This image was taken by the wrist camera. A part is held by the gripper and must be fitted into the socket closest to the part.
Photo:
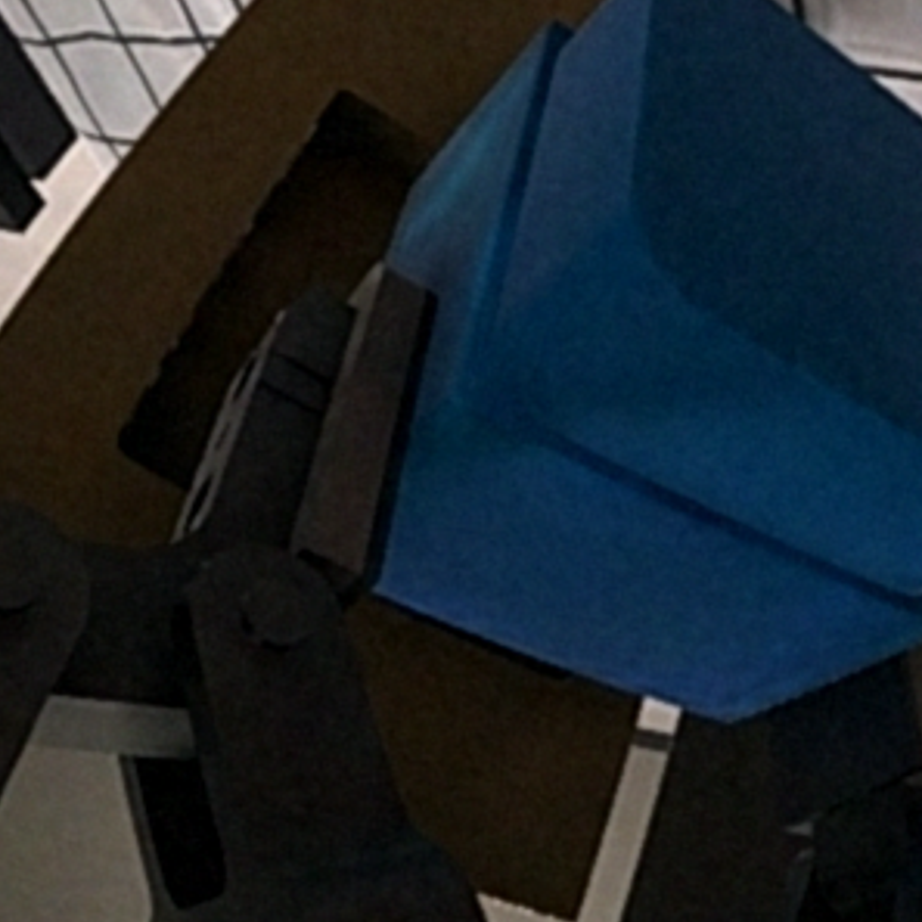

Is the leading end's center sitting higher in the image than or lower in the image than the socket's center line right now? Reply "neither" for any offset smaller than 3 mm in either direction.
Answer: Lower
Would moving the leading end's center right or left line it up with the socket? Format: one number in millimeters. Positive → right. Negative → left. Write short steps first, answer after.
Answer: Leading end at (561, 446), socket at (439, 369)
Gap along the axis ≈ 10.3 mm
Pushed straight in, it lands at (528, 465)
Its miss has a component of 96.8 px right
Scale that way ≈ 6.53 px/mm
Offset = 96.8 / 6.53 = 14.8 mm
Answer: -14.8
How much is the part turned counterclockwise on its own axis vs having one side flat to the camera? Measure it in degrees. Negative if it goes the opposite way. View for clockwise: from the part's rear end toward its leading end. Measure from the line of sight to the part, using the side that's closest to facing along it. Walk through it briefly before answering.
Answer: Across its leading end, its midline runs from (356, 339) to (736, 530)
Square to the camera, that would run from (424, 263) to (705, 625)
So it's rolled about 35° counterclockwise
Answer: 35
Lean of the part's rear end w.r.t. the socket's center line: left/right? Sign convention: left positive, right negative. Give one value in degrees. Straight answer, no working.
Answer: -7
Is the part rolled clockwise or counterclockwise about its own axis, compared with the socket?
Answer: Counterclockwise
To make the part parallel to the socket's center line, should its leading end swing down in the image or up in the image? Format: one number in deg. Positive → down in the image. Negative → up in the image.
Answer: -12
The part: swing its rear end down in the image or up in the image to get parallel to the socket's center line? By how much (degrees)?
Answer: 12° down
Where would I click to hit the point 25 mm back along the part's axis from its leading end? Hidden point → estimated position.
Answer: (679, 356)
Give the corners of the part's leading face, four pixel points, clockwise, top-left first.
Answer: (412, 181), (736, 371), (734, 726), (286, 553)
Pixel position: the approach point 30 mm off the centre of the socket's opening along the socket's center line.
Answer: (531, 288)
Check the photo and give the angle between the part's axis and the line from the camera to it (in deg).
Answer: 45
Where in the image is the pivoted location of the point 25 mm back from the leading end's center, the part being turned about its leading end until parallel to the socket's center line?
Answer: (661, 389)
